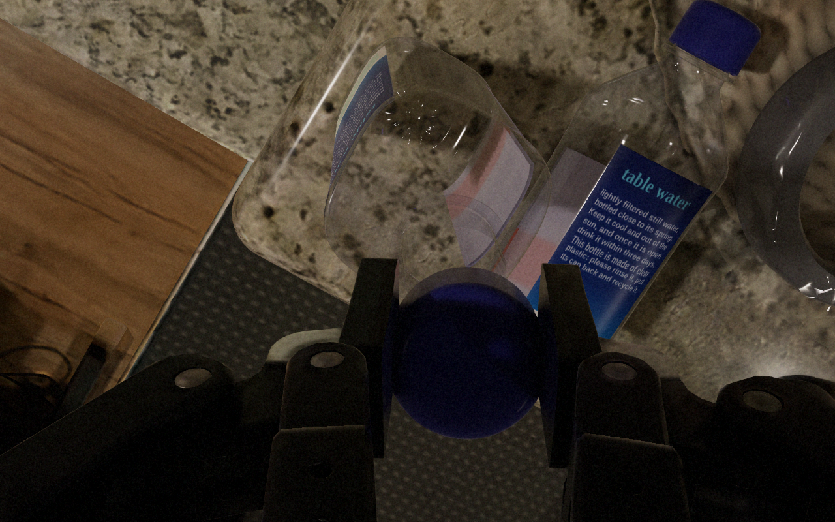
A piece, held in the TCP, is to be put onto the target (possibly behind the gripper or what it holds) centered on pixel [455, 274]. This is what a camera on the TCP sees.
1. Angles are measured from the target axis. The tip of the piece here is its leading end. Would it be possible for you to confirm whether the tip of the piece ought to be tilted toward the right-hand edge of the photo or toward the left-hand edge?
It ought to be tilted toward the left-hand edge.

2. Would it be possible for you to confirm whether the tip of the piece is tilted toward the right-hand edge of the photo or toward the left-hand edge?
It is tilted toward the right-hand edge.

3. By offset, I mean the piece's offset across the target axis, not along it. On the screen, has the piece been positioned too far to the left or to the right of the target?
It has been positioned too far to the left.

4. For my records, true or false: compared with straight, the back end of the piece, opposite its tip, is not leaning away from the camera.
True
